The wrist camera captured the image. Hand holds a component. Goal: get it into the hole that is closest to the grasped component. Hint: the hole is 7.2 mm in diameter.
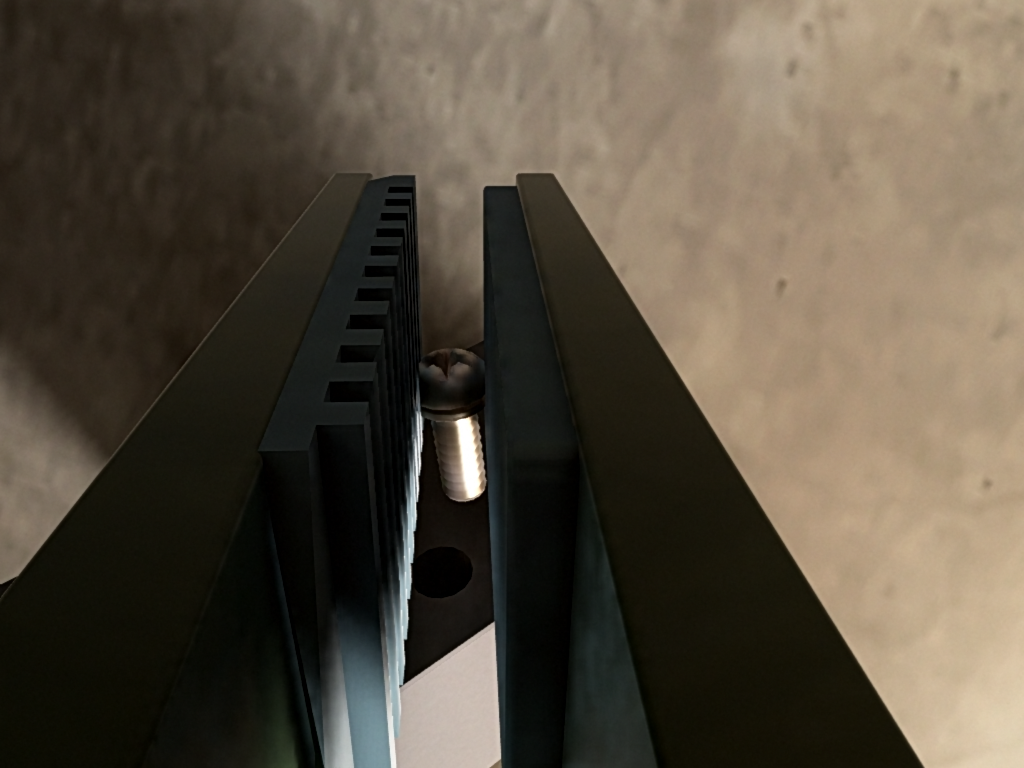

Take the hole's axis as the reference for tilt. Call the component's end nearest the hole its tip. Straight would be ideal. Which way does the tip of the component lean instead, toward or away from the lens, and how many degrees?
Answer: Toward the lens, 3°
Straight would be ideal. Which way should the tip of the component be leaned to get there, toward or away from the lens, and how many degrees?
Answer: Away from the lens, 3°
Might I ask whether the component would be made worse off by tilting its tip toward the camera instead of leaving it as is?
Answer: Yes
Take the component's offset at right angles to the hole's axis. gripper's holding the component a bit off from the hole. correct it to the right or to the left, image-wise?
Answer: to the left
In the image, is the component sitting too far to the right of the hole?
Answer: Yes
